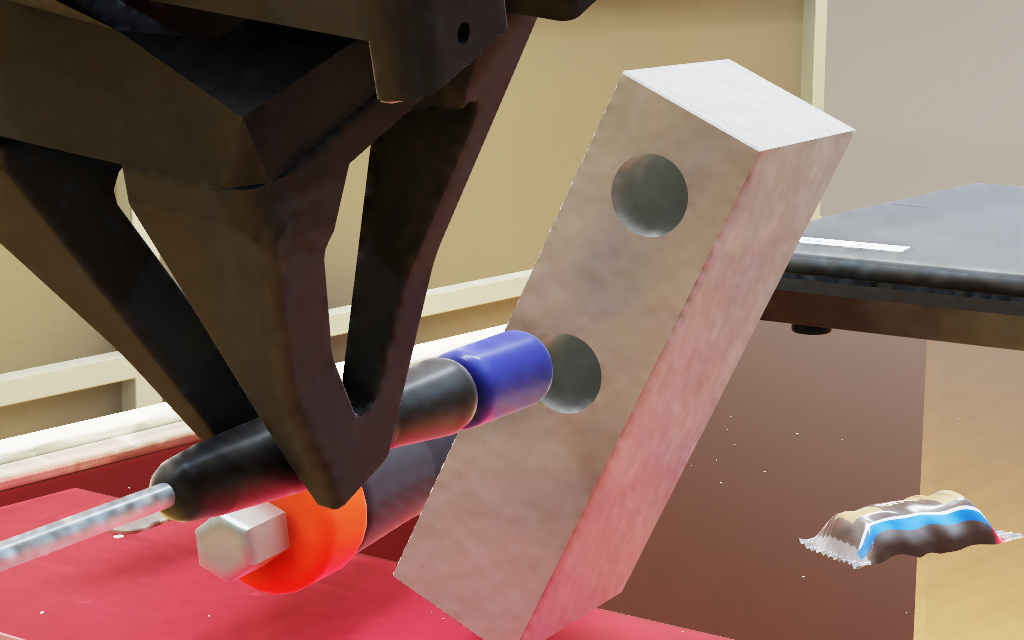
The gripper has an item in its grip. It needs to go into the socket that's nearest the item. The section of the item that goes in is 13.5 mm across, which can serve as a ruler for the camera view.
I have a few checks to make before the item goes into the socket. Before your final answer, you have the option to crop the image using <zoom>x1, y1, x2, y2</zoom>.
<zoom>330, 210, 640, 520</zoom>
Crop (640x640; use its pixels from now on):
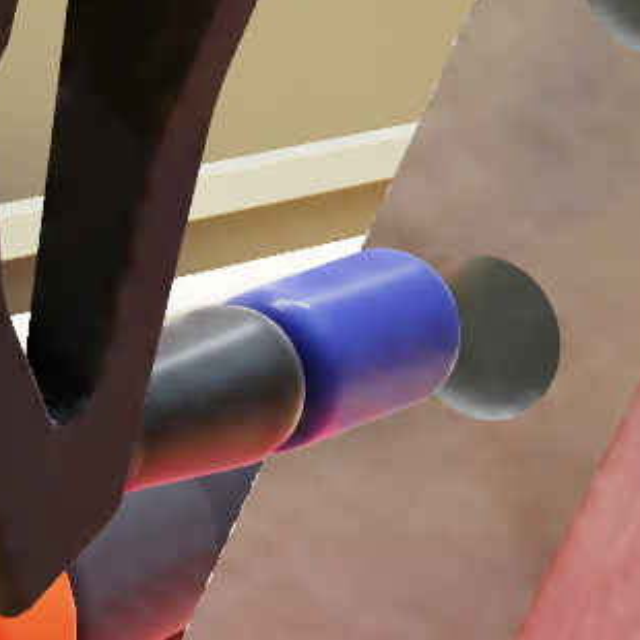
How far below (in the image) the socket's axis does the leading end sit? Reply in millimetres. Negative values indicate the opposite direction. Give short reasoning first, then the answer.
Leading end at [397, 324], socket at [484, 338]
Gap along the axis ≈ 12.6 mm
Pushed straight in, it lands at [464, 299]
Its miss has a component of 43.2 px toward the top of the picture
Scale that way ≈ 11.61 px/mm
Offset = 43.2 / 11.61 = 3.7 mm
Answer: -3.7
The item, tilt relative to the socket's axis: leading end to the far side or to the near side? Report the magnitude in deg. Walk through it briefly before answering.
If it were straight, the item would be seen about 29° from end-on
It's seen about 30° from end-on
Its tail end leans 30 - 29 = 1° to the far side, so its leading end points to the near side
Answer: 1° to the near side
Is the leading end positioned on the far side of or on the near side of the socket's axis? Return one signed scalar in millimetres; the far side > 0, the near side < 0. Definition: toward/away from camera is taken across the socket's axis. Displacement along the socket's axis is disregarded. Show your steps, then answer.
Leading end at [397, 324], socket at [484, 338]
Gap along the axis ≈ 12.6 mm
Pushed straight in, it lands at [464, 299]
Its miss has a component of 5.4 px to the far side
Scale that way ≈ 10.21 px/mm
Offset = 5.4 / 10.21 = 0.5 mm
Answer: 0.5
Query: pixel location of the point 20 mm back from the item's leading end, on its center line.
[278, 367]
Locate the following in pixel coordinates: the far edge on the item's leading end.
[333, 348]
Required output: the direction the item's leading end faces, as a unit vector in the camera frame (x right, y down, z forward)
[0.48, -0.15, 0.86]
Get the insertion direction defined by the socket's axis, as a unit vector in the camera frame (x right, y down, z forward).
[0.46, -0.15, 0.87]
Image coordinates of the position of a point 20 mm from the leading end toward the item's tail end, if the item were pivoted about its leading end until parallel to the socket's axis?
[281, 366]
